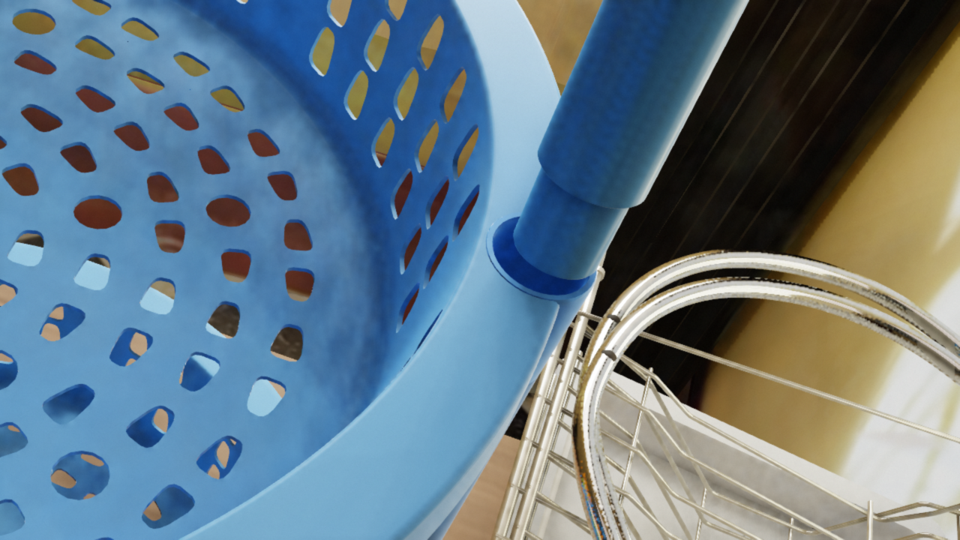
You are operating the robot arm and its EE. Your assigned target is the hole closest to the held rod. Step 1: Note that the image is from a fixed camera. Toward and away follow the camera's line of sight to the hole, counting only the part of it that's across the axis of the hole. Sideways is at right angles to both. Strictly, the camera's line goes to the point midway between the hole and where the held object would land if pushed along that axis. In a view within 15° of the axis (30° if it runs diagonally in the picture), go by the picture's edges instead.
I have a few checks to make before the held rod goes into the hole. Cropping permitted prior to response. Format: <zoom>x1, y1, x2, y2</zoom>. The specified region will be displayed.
<zoom>370, 0, 780, 410</zoom>
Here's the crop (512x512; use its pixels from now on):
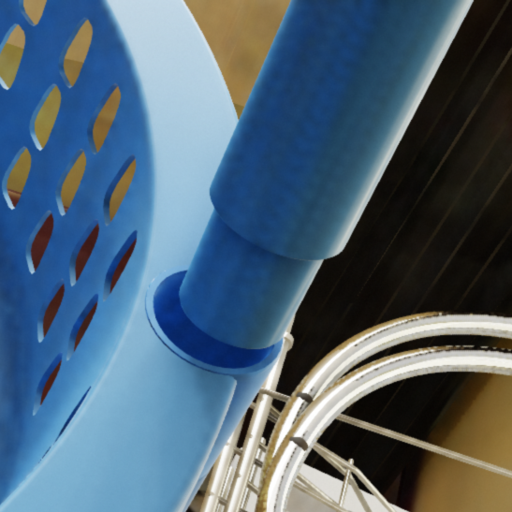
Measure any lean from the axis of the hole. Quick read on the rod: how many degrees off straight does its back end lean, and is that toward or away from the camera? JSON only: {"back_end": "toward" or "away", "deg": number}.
{"back_end": "away", "deg": 10}
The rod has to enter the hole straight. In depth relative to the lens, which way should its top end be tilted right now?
Toward the lens
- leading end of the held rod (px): [230, 313]
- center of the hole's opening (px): [215, 317]
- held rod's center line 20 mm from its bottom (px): [282, 206]
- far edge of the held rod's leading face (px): [244, 288]
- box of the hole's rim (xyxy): [154, 271, 274, 366]
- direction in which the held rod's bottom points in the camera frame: [-0.33, 0.76, 0.56]
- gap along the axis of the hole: 2.0 mm
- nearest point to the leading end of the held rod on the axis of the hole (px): [219, 309]
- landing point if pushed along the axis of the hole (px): [226, 322]
